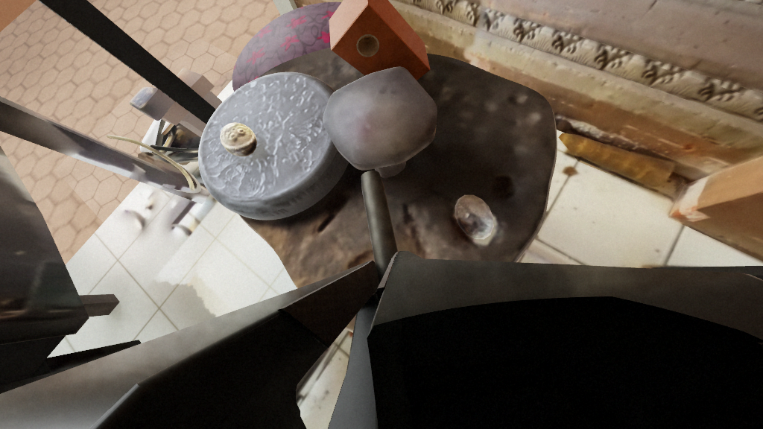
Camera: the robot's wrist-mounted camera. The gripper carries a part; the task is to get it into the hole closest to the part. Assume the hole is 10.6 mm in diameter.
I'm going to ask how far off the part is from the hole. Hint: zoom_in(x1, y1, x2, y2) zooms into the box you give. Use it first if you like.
zoom_in(180, 0, 480, 300)
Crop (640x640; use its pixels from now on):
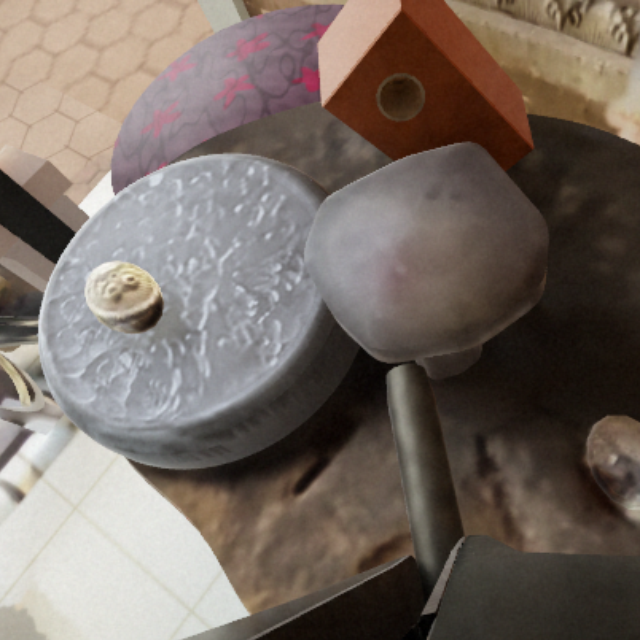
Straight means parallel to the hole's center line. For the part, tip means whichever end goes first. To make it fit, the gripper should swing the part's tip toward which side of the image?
Right
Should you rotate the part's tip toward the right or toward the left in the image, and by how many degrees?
Toward the right, 5°
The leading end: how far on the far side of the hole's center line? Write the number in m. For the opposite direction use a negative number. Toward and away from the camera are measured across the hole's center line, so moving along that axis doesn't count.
0.000
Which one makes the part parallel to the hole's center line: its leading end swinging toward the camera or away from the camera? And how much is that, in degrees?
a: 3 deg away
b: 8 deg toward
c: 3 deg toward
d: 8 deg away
c
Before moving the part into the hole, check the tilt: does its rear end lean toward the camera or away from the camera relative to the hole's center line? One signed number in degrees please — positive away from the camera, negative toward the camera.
-3
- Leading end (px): [406, 374]
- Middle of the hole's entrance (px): [400, 98]
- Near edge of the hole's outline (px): [398, 76]
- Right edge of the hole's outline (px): [422, 95]
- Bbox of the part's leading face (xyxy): [385, 363, 426, 385]
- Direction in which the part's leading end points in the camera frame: [-0.19, -0.92, 0.34]
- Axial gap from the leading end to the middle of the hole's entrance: 0.077 m
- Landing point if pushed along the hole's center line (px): [376, 102]
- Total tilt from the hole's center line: 5 deg
